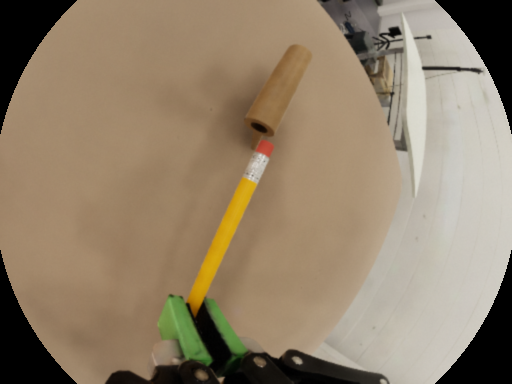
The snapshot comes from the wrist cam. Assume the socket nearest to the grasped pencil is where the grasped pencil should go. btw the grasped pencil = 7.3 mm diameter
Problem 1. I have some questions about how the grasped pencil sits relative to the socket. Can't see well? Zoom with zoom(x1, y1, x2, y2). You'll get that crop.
zoom(220, 110, 320, 210)
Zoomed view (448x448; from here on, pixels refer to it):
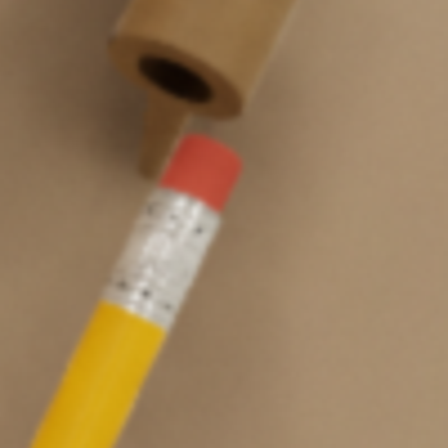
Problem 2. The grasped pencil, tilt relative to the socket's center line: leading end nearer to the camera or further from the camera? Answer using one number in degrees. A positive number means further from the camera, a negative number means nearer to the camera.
+1
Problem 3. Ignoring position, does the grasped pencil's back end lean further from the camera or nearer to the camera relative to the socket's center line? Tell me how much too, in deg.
Nearer, 1°
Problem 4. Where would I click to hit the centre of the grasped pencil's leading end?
(213, 149)
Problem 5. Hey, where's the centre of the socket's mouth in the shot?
(175, 79)
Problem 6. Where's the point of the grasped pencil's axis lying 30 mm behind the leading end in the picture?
(80, 428)
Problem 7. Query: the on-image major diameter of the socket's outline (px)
85 px
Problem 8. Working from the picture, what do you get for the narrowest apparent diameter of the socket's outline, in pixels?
31 px
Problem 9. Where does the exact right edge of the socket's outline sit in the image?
(213, 98)
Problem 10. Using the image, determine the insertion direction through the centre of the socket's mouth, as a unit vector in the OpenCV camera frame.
[0.43, -0.90, 0.05]
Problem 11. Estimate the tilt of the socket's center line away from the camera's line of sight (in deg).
68°
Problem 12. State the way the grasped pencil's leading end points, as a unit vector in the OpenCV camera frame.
[0.42, -0.90, 0.06]
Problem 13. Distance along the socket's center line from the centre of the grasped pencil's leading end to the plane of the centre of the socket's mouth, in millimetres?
6.3 mm
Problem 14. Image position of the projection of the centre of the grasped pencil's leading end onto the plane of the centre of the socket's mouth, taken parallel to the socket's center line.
(239, 96)
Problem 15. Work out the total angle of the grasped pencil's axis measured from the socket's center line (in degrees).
1°
